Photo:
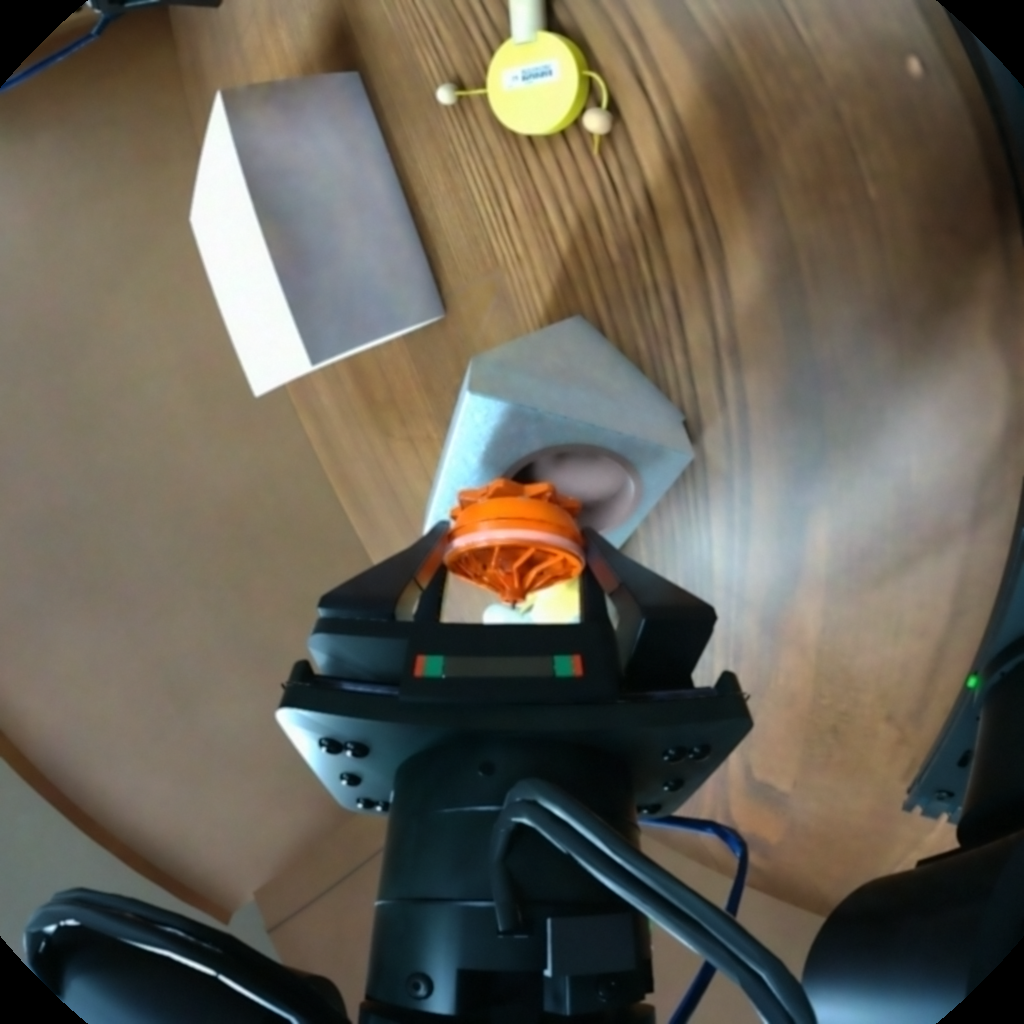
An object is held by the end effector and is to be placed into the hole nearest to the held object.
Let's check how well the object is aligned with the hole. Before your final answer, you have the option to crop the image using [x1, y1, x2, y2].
[340, 210, 820, 690]
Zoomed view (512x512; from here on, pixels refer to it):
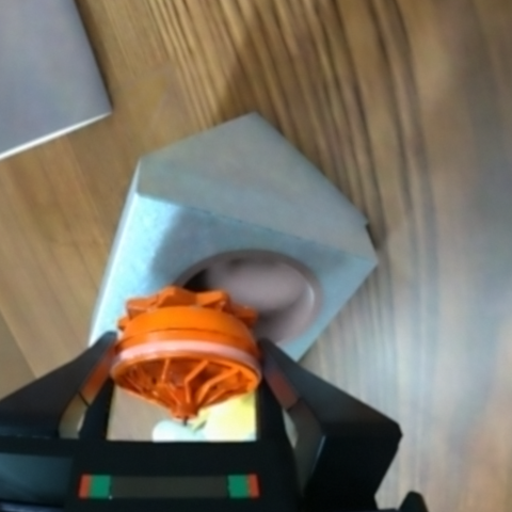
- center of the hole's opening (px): [244, 308]
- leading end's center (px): [187, 321]
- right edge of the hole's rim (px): [313, 305]
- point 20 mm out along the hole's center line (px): [249, 349]
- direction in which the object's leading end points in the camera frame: [0.03, -0.90, 0.44]
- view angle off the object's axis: 64°
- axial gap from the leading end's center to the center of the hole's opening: 15.0 mm
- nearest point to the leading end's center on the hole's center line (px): [247, 338]
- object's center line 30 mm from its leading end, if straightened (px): [187, 391]
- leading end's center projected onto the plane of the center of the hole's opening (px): [187, 291]
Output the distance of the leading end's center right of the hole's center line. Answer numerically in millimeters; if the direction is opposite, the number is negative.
-22.0
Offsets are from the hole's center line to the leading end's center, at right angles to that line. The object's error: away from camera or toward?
Toward the camera.
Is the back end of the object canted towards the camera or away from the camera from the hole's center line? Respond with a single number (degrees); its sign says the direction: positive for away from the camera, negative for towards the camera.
14
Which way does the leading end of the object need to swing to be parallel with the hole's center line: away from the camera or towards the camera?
away
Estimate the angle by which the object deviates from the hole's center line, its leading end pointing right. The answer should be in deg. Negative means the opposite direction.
3
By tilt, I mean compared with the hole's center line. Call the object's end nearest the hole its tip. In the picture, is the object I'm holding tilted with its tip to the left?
No
